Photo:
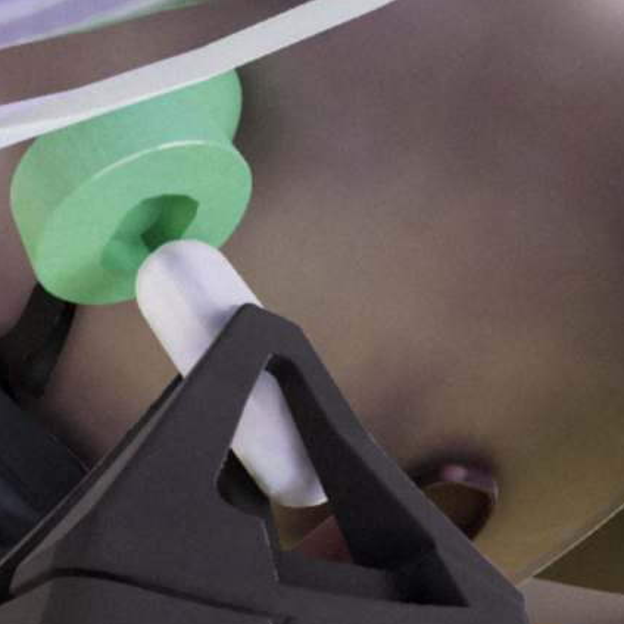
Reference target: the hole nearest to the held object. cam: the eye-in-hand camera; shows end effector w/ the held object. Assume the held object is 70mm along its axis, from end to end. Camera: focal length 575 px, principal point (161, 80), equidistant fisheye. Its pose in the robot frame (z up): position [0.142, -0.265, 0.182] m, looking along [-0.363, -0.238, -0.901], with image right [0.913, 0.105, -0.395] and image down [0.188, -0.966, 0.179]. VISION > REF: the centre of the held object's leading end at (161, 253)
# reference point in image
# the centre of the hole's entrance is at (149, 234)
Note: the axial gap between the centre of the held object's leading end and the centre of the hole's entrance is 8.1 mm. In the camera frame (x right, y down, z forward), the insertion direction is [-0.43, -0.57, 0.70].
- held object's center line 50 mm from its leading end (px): (281, 422)
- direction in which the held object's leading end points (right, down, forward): [-0.50, -0.58, 0.64]
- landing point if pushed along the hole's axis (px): (147, 229)
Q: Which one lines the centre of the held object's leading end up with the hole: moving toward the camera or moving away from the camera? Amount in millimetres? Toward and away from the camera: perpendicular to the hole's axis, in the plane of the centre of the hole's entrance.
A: away, 2 mm
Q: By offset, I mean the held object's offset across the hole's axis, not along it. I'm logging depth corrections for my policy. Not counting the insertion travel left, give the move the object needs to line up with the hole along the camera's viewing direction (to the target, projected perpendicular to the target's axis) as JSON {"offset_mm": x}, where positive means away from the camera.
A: {"offset_mm": 2}
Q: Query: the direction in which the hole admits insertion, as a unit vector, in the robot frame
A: [-0.76, 0.34, -0.56]
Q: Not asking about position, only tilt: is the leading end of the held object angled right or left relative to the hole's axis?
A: left
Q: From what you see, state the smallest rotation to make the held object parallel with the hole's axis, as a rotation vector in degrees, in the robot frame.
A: [-2, -5, 0]
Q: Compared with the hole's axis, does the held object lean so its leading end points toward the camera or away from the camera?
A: toward
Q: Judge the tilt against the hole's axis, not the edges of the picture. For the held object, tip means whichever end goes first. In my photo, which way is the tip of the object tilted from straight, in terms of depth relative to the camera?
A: Toward the camera
